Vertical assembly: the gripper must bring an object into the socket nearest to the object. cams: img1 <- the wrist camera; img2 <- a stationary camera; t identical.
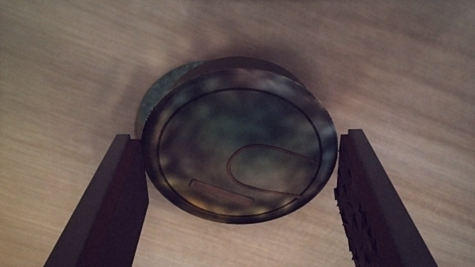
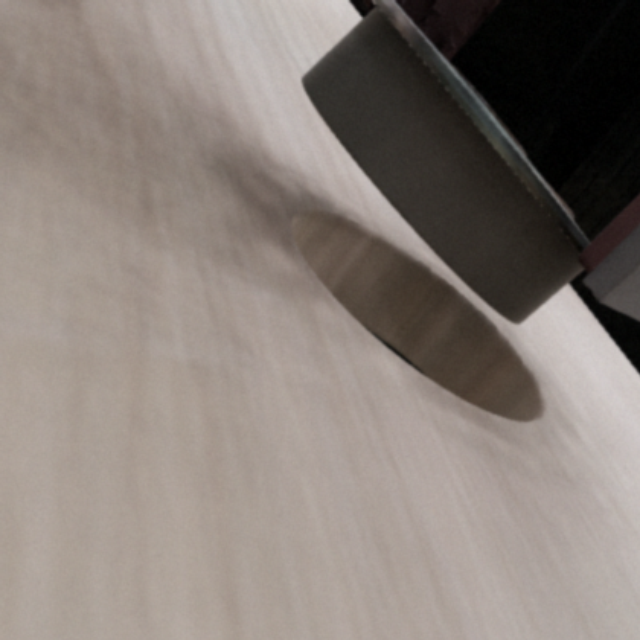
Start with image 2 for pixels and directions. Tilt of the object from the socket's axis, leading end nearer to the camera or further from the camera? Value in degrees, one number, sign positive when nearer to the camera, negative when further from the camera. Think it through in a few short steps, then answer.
If it were straight, the object would be seen about 79° from end-on
It's seen about 84° from end-on
Its tail end leans 84 - 79 = 5° further from the camera, so its leading end points nearer to the camera
Final answer: 5
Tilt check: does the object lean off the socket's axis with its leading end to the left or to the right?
Left
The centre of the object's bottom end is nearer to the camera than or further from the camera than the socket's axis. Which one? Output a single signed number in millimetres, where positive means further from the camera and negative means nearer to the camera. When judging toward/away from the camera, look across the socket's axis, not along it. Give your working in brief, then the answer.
Image 2: leading end at [418, 207], socket at [429, 313]
Image 1: leading end at [238, 125], socket at [211, 132]
Let g be the gap along the axis, d the offset away from image 2's camera, and s the offset to the right in image 2
s ≈ -10.3 mm
In image 2 it looks 10.5 mm out along the axis: 0.96 g + 0.28 d + 0.01 s = 10.5
In image 1 it looks -1.5 mm out along the axis: 0.44 g + 0.74 d + 0.5 s = -1.5
Solving: g = 11.6 mm, d = -2.0 mm
Final answer: -2.0
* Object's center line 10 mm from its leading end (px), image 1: [238, 147]
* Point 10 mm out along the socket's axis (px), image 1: [212, 148]
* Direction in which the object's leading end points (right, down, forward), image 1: [0.01, -0.59, 0.81]
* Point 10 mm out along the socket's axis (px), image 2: [471, 262]
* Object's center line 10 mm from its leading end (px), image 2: [472, 159]
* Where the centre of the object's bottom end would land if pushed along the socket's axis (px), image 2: [369, 271]
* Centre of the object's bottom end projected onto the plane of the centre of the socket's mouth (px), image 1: [235, 108]
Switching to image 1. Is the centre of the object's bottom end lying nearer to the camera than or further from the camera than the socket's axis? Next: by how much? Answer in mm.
7.0 mm nearer
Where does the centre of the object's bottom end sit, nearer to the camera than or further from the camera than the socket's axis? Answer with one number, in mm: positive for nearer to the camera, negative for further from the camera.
7.0
